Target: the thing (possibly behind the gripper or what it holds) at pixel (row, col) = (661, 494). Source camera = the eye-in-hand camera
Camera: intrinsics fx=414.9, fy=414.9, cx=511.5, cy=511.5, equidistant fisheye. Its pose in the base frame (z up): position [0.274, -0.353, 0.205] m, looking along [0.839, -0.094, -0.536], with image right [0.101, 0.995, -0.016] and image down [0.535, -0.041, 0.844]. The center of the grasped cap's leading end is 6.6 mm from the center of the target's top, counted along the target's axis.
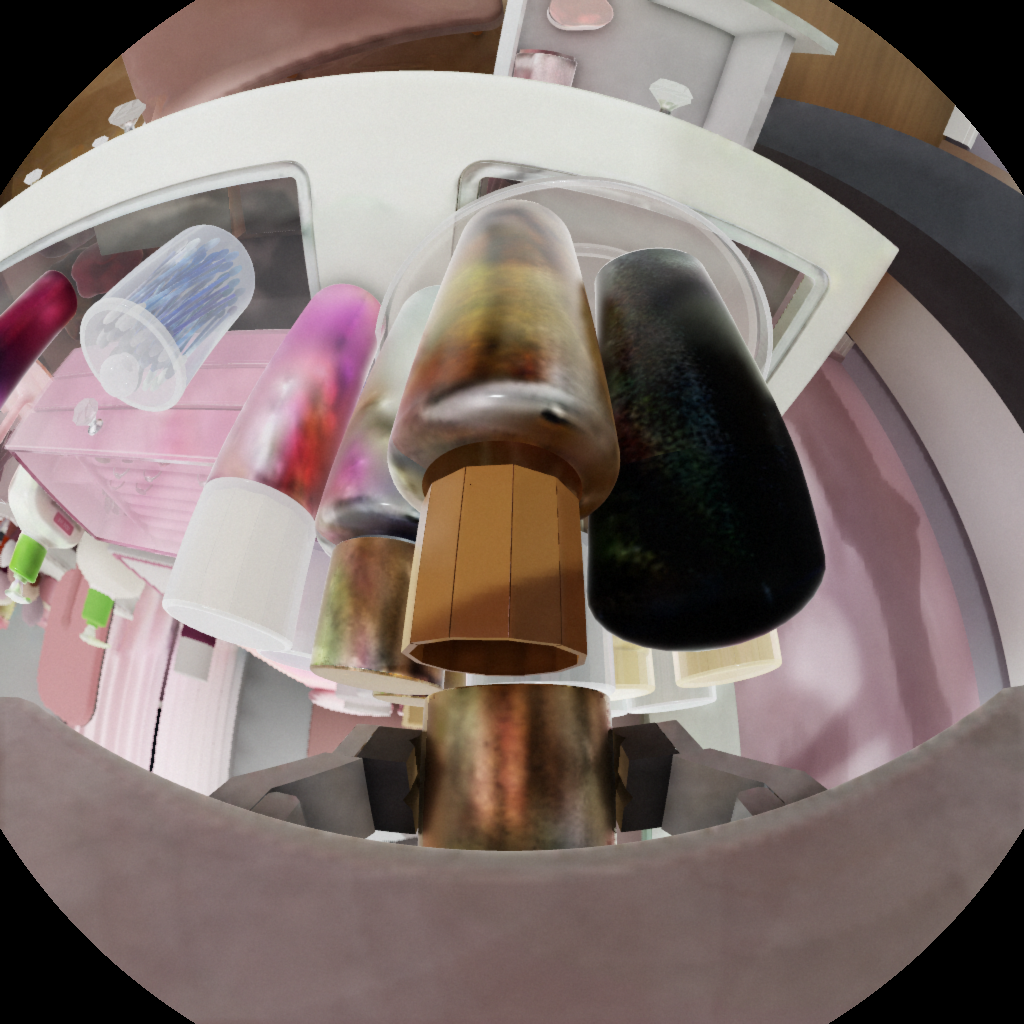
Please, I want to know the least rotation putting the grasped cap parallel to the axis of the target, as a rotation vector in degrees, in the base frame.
[2, 6, 0]
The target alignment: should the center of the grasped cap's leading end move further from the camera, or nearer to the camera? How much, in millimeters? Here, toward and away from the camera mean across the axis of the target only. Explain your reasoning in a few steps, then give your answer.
Leading end at (517, 705), target at (494, 661)
Gap along the axis ≈ 6.6 mm
Pushed straight on, it lands at (517, 676)
Its miss has a component of 14.4 px further from the camera
Scale that way ≈ 0.89 px/mm
Offset = 14.4 / 0.89 = 16.2 mm
Final answer: 16.2 mm nearer
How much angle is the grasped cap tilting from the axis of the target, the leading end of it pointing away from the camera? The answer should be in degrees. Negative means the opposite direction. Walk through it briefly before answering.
Leading end at (517, 705)
30 mm back along its center line: (518, 841)
If it were straight, that would be at (515, 838)
The difference has a component of 3.2 px nearer to the camera
At about 1.0 px/mm, that's 3.2 / 1.0 = 3.2 mm
Its back end leans asin(3.2 / 30) = 6° that way, so its leading end points further from the camera
Final answer: +6
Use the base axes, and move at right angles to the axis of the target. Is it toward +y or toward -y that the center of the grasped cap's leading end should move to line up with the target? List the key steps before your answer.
Move to the right ≈ -4.6 mm, along [0.11, 0.99, 0.00]
Move further from the camera ≈ -16.2 mm, along [0.99, -0.11, 0.00]
y: -4.6 × 0.99 + -16.2 × -0.11 = -2.8 mm
Final answer: -y
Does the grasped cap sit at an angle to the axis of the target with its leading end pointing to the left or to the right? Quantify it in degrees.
1° left
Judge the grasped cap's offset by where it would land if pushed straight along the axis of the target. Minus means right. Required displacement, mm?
4.6 mm
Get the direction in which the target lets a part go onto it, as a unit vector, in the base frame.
[0.00, 0.00, -1.00]
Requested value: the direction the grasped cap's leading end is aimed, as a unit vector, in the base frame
[0.11, -0.03, -0.99]
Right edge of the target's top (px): (587, 661)
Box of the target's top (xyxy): [402, 638, 586, 676]
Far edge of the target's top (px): (496, 677)
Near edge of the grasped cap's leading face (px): (520, 682)
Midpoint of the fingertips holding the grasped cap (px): (517, 756)
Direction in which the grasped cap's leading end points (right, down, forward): [0.00, -0.78, 0.62]
